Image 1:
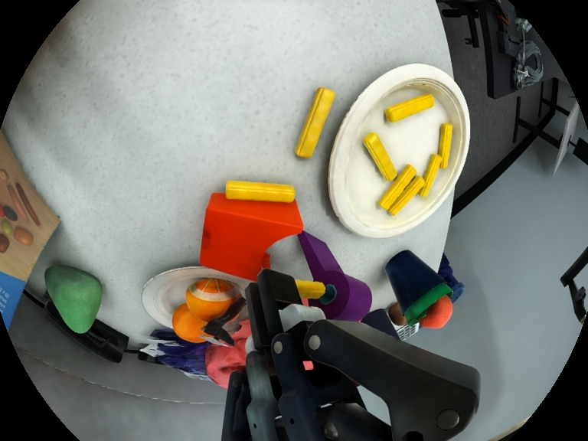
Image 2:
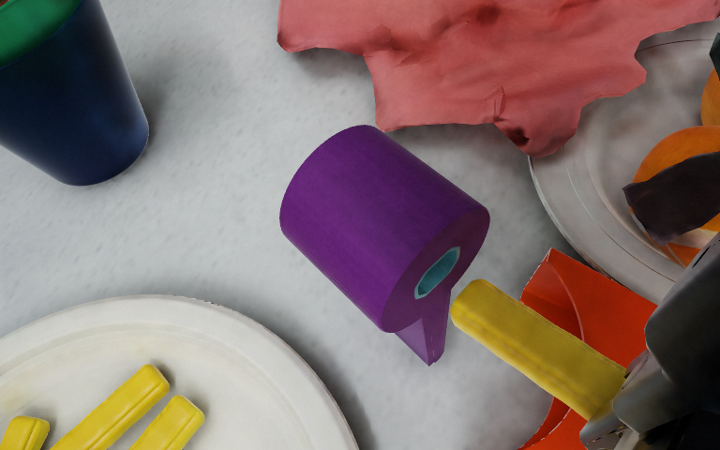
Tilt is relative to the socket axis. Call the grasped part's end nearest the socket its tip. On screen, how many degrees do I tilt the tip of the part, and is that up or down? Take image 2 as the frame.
6°, up
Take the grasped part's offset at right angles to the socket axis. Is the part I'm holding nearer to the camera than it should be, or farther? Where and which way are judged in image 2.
It's farther than it should be.
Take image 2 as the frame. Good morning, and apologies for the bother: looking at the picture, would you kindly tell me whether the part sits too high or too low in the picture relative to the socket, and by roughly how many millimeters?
Too low, by 0.6 mm
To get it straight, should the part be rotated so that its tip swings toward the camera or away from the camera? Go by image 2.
Toward the camera
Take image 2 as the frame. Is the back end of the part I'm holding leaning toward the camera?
Yes.
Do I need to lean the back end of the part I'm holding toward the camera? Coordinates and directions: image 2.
No.
